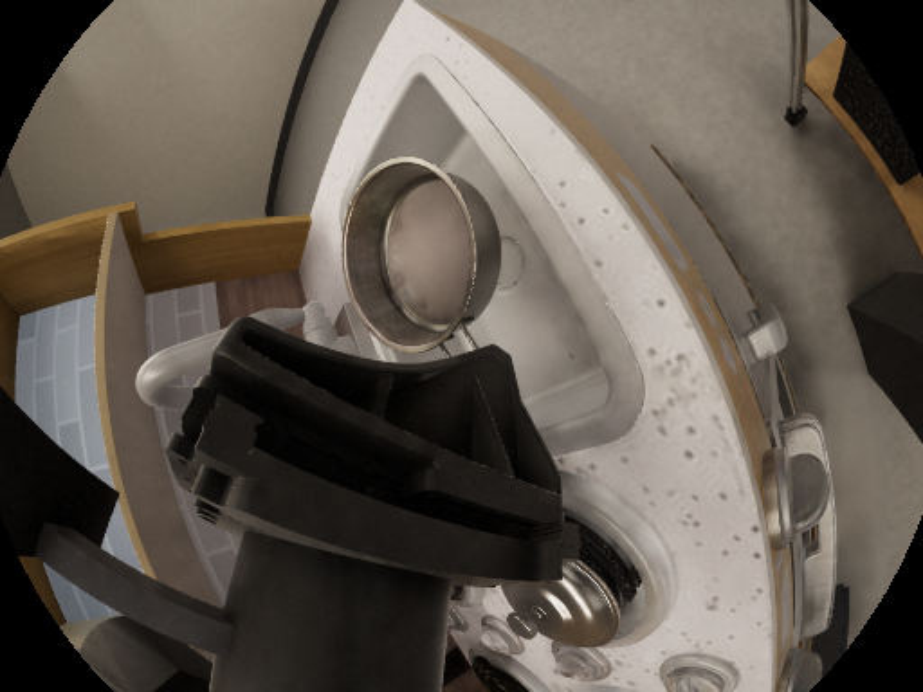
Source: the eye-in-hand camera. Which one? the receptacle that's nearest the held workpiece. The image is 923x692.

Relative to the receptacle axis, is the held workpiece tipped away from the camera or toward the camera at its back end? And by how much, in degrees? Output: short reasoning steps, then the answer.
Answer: If it were straight, the held workpiece would be seen about 53° from end-on
It's seen about 43° from end-on
Its back end leans 53 - 43 = 10° toward the camera, so its leading end points away from the camera
So: 10° toward

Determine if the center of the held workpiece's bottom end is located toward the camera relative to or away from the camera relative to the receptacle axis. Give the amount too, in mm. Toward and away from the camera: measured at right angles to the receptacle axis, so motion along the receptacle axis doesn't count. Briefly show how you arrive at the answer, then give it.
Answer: Leading end at (435, 253), receptacle at (422, 266)
Gap along the axis ≈ 9.3 mm
Pushed straight in, it lands at (448, 253)
Its miss has a component of 26.7 px toward the camera
Scale that way ≈ 1.0 px/mm
Offset = 26.7 / 1.0 = 26.7 mm
So: 26.7 mm toward

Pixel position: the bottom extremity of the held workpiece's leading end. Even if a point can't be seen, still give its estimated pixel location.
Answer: (440, 329)

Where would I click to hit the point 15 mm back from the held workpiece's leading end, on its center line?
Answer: (415, 254)

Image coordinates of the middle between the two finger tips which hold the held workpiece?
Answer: (482, 362)

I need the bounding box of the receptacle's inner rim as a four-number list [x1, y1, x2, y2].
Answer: [341, 65, 620, 462]

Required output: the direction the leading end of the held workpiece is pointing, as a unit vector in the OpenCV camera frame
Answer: [0.62, -0.24, 0.75]

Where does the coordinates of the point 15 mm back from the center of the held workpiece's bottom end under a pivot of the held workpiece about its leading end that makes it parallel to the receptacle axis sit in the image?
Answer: (412, 254)
